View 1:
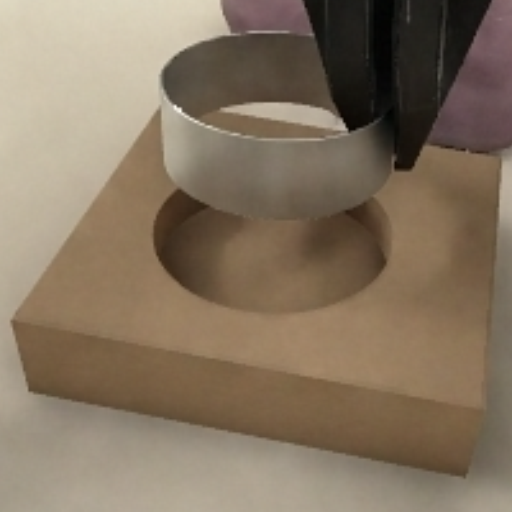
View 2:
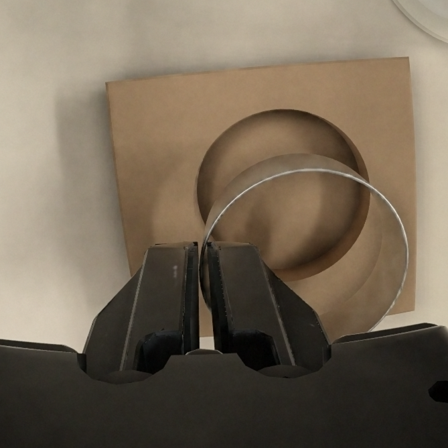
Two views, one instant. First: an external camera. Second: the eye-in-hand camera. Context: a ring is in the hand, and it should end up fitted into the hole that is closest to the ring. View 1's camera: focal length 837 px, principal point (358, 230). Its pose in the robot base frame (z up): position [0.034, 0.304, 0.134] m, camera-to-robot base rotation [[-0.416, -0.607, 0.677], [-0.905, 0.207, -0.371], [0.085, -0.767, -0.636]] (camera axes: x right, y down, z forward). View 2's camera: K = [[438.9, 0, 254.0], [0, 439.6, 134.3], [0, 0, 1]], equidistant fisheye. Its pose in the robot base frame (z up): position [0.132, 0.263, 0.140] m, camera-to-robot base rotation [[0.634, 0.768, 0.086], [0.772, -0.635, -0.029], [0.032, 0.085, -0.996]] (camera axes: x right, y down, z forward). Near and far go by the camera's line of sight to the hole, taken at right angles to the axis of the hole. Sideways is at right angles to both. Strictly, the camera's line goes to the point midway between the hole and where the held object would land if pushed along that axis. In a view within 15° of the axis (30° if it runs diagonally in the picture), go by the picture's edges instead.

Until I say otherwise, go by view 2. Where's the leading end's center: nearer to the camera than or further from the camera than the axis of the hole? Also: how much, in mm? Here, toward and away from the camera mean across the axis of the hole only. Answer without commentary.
Further, 9.0 mm
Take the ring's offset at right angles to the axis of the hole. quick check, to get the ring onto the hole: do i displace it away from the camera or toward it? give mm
toward the camera, 9.0 mm
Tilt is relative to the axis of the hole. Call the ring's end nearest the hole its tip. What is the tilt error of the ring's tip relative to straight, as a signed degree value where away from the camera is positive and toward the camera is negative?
-3°
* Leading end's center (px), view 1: (279, 154)
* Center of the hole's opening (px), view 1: (274, 228)
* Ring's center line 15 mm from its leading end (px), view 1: (281, 90)
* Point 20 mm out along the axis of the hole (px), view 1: (277, 150)
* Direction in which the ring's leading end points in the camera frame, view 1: [-0.08, 0.80, 0.59]
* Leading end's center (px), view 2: (296, 243)
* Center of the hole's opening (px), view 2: (283, 199)
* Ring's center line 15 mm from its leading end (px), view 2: (305, 268)
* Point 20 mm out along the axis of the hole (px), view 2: (291, 219)
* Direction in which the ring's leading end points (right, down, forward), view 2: [-0.05, -0.14, 0.99]
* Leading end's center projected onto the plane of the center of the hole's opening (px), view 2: (291, 229)
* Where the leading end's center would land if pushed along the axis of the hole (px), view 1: (278, 202)
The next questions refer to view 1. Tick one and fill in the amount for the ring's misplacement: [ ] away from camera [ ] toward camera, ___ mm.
Away from camera, 9.1 mm
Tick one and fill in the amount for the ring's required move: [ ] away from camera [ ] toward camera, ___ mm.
Toward camera, 9.1 mm
